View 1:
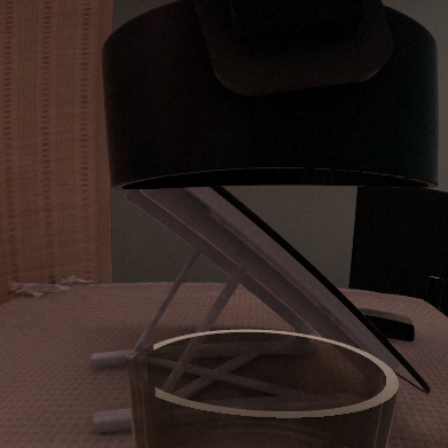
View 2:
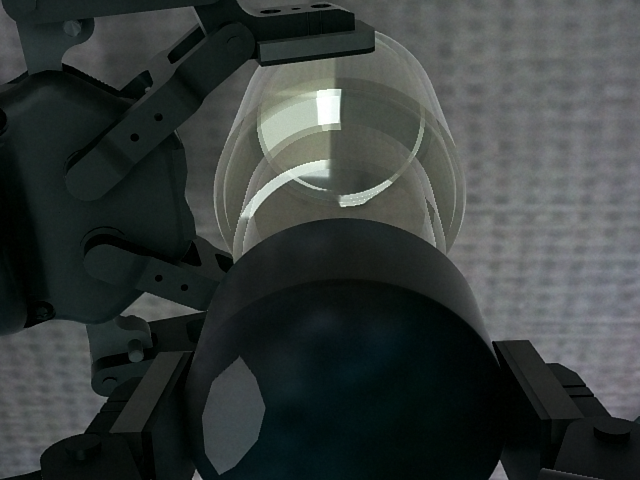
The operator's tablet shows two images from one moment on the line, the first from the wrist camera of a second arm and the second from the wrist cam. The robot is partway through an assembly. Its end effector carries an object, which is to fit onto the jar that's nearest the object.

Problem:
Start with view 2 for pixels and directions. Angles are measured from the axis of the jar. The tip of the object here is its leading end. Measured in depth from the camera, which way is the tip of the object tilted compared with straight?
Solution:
Away from the camera

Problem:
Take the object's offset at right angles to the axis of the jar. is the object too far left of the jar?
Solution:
no
